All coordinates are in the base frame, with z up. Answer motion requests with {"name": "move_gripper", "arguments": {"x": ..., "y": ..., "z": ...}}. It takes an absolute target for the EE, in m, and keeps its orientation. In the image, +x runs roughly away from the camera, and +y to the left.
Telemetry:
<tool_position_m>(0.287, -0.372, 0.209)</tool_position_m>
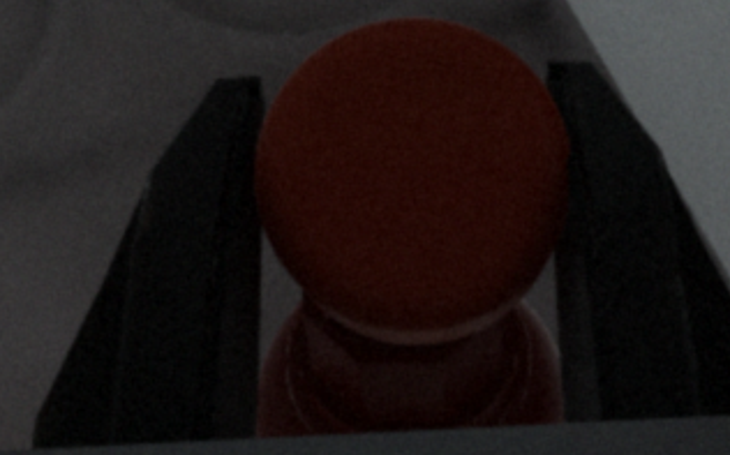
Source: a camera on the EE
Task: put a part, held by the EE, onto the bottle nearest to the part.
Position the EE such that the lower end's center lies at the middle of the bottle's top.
{"name": "move_gripper", "arguments": {"x": 0.290, "y": -0.370, "z": 0.189}}

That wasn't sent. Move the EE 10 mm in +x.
{"name": "move_gripper", "arguments": {"x": 0.297, "y": -0.372, "z": 0.209}}
